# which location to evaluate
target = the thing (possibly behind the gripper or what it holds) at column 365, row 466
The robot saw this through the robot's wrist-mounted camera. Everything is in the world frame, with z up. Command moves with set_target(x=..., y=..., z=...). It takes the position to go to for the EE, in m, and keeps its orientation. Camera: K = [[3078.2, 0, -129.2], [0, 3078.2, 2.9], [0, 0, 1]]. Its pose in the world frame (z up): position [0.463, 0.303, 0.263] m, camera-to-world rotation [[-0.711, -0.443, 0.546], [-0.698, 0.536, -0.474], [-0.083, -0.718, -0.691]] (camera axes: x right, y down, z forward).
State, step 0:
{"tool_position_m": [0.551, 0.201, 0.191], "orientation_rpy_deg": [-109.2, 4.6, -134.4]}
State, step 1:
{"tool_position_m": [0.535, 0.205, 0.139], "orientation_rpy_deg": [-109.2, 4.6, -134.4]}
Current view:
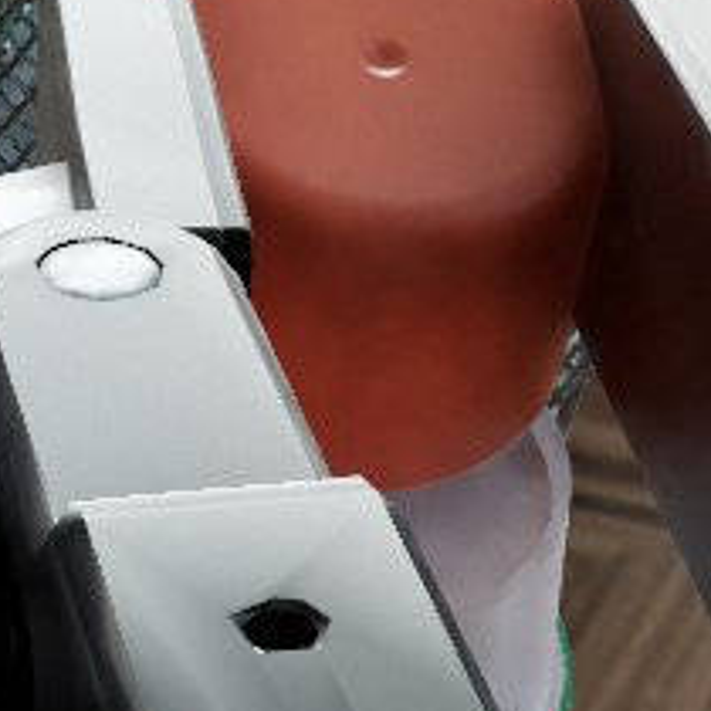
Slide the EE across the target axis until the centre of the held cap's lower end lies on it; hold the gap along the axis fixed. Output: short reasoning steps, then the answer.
Now at [0.535, 0.205, 0.139]
Move by [-0.006, 0.005, 0.000]
x: 0.535 - 0.006 = 0.529
y: 0.205 + 0.005 = 0.210
z: 0.139 + 0.000 = 0.139
=> set_target(x=0.529, y=0.210, z=0.139)
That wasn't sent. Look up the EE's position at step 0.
[0.551, 0.201, 0.191]
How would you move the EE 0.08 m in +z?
set_target(x=0.535, y=0.205, z=0.219)
